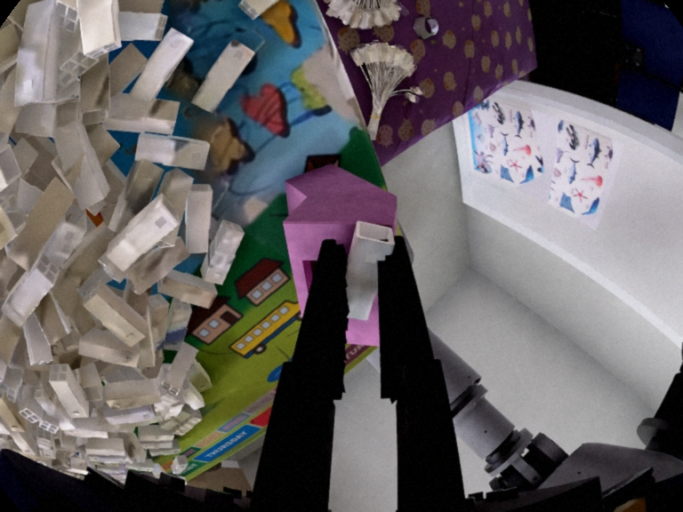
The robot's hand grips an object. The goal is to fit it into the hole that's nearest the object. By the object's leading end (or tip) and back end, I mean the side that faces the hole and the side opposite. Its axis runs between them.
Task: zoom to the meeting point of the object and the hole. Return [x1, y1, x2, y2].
[240, 90, 500, 350]
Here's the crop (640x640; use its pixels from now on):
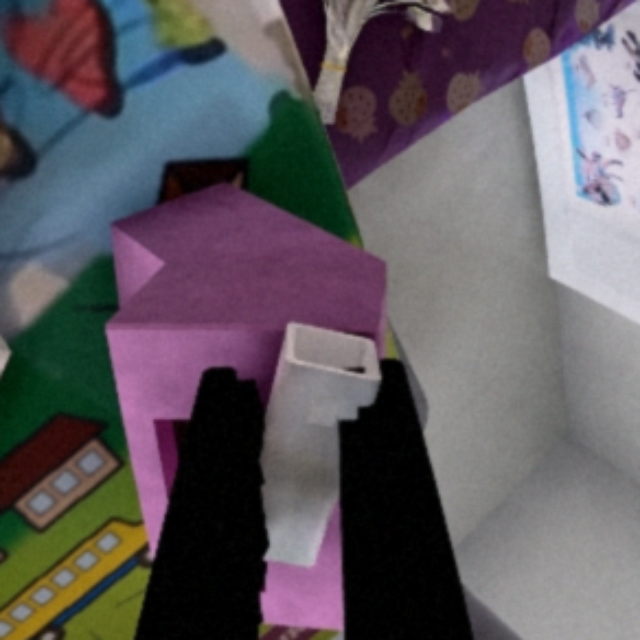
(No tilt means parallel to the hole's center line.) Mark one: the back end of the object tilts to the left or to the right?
right
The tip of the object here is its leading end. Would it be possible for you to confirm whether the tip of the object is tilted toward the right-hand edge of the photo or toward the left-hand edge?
It is tilted toward the left-hand edge.
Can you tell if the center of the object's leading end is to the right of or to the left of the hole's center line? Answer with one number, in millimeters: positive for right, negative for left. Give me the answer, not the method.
7
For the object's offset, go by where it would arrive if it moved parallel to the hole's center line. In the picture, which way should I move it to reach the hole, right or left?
left
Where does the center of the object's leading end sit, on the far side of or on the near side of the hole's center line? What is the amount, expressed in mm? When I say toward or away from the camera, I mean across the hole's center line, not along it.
Near side, 21 mm
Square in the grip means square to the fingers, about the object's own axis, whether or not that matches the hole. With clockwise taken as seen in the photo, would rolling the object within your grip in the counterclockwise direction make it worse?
No
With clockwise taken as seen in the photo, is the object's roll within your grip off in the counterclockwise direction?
No
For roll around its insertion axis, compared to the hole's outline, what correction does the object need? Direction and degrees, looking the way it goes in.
Counterclockwise 16°
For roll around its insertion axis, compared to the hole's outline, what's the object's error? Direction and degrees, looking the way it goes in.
Clockwise 16°
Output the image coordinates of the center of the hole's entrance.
[215, 512]
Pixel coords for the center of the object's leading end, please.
[304, 428]
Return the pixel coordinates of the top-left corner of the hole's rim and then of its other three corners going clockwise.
[153, 418], [254, 422], [269, 592], [183, 584]
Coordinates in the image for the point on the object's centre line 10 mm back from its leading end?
[303, 479]
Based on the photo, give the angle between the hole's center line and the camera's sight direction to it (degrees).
42°
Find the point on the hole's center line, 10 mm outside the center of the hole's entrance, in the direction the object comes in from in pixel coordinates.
[195, 560]
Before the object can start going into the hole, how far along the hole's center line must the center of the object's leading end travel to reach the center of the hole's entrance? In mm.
4 mm
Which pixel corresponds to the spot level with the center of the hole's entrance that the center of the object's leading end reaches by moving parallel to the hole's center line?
[308, 411]
